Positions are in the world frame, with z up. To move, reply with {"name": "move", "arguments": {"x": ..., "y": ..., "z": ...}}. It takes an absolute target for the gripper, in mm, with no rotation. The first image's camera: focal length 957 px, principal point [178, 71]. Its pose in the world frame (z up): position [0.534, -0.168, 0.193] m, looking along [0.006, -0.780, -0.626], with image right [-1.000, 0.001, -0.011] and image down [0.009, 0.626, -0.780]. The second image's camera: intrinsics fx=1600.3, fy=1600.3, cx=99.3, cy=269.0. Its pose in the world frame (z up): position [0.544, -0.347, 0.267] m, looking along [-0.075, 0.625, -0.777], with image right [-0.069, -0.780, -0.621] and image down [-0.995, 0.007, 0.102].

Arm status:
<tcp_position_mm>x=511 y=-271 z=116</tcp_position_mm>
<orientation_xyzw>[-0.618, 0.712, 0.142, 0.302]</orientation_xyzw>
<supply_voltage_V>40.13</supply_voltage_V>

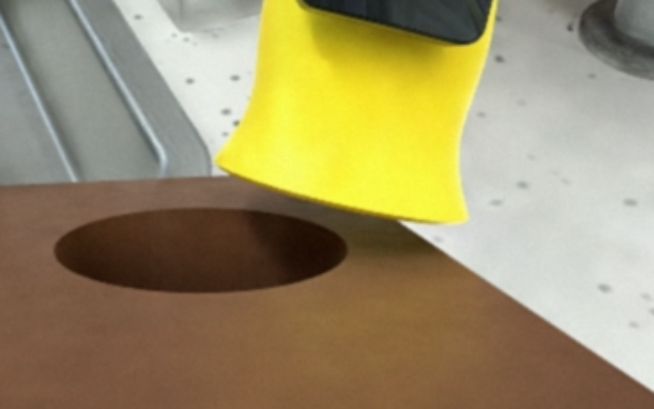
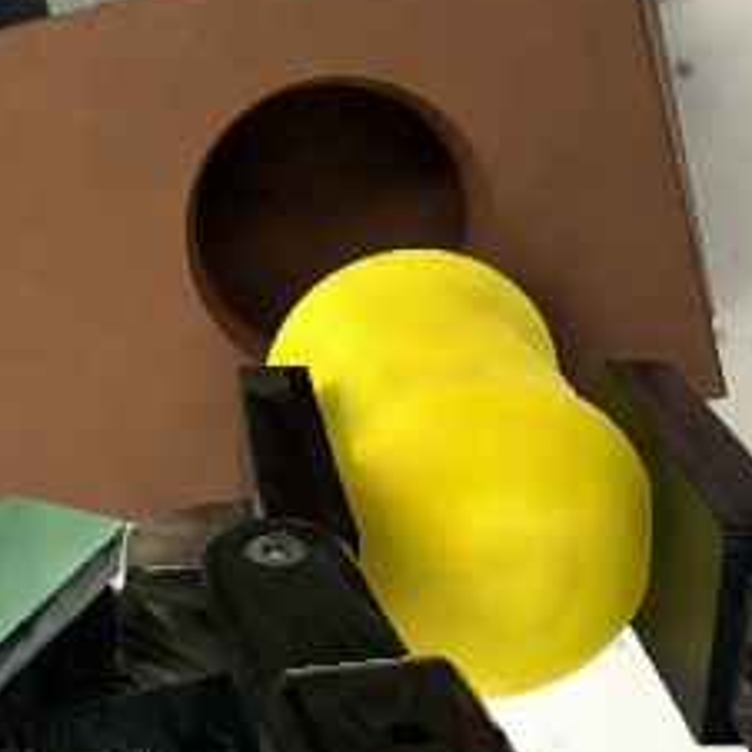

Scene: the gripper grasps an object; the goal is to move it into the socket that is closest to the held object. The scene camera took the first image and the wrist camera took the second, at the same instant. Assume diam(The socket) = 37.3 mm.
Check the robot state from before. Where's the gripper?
x=511 y=-271 z=116
